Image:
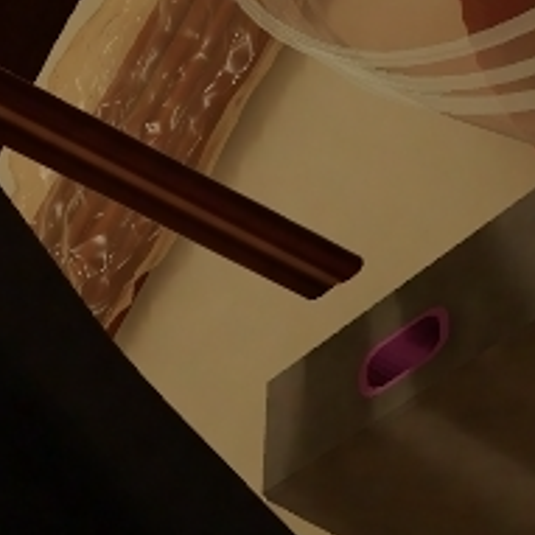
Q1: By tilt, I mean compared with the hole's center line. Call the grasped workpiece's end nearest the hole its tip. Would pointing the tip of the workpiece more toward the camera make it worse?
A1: No
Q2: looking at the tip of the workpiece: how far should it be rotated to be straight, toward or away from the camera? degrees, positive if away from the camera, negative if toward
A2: -11.0°
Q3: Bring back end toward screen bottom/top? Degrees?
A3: Toward screen top, 1.5°
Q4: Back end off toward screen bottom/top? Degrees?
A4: Toward screen bottom, 1.5°
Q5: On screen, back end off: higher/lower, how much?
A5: Lower, 1.5°
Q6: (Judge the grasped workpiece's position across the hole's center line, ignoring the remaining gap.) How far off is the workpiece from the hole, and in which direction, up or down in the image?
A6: 2.4 mm up
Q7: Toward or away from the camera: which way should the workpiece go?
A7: Toward the camera
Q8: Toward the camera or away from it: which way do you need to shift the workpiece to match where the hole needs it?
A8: Toward
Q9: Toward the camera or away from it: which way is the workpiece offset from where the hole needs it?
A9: Away
